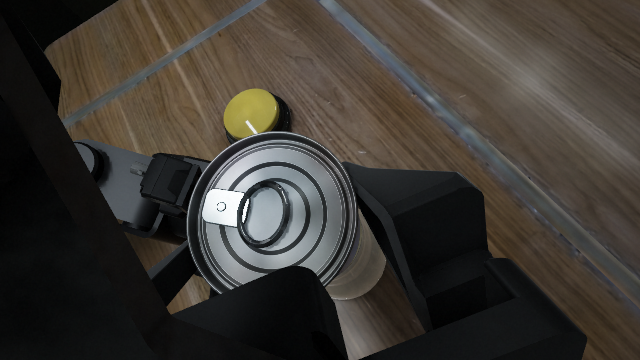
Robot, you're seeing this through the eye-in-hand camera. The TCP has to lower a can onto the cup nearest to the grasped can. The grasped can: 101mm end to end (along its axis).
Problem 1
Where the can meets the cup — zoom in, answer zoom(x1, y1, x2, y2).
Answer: zoom(230, 110, 420, 300)
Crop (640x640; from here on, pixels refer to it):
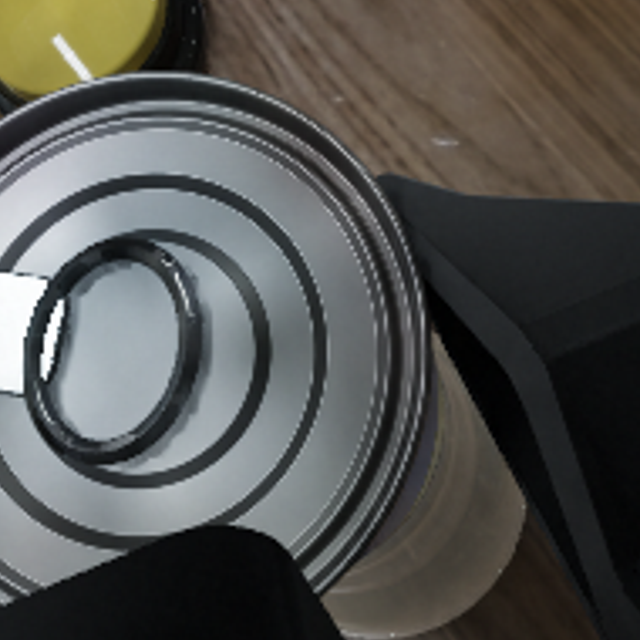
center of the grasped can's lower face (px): (289, 412)
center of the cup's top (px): (306, 425)
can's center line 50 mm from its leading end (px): (235, 390)
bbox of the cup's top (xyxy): [175, 292, 445, 569]
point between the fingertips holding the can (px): (181, 303)
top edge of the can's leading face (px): (287, 261)
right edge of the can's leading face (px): (445, 406)
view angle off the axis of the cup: 15°
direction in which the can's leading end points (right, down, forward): [0.16, 0.24, 0.96]
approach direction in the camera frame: [0.21, 0.34, 0.92]
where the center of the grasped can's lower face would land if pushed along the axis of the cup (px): (296, 417)
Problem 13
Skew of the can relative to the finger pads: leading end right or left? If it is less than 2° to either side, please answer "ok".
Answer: ok
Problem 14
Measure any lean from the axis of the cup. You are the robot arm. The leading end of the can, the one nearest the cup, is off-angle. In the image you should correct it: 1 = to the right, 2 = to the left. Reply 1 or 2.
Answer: 1
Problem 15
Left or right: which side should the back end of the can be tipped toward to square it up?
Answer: Left
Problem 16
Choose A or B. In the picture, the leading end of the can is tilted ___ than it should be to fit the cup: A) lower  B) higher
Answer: B
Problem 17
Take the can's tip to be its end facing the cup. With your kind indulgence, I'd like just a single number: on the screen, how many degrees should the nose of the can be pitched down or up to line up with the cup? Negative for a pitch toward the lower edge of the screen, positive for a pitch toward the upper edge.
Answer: -6°
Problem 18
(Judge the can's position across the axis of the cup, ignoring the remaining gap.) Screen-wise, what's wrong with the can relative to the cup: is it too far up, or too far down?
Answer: It's too far up on the screen.
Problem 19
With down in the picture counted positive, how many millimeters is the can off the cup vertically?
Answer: -1.7 mm
